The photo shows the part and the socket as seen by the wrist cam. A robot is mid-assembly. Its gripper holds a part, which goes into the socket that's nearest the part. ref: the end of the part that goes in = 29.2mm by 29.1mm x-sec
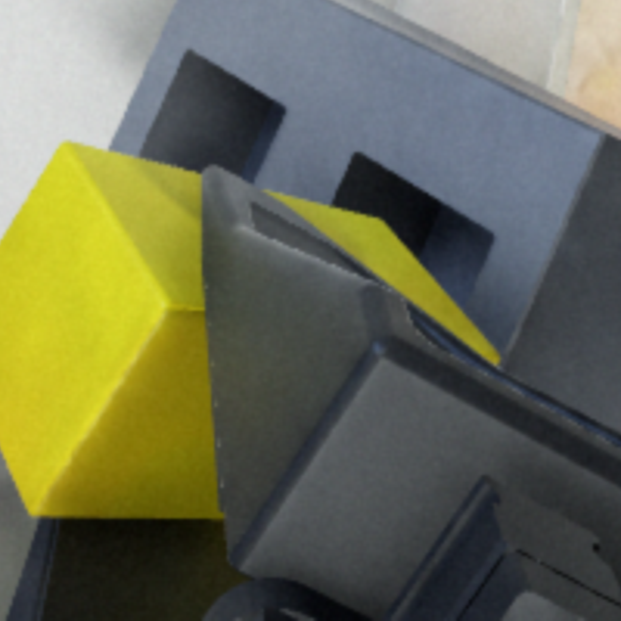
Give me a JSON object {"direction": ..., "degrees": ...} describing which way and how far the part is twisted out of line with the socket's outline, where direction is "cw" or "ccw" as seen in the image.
{"direction": "cw", "degrees": 13}

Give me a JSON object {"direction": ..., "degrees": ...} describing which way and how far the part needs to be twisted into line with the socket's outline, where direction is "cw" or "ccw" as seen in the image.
{"direction": "ccw", "degrees": 13}

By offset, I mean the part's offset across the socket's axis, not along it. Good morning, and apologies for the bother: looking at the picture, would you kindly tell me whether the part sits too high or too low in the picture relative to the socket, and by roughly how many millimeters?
Too low, by 11 mm

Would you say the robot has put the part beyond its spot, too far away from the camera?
No

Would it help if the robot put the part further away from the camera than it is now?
Yes
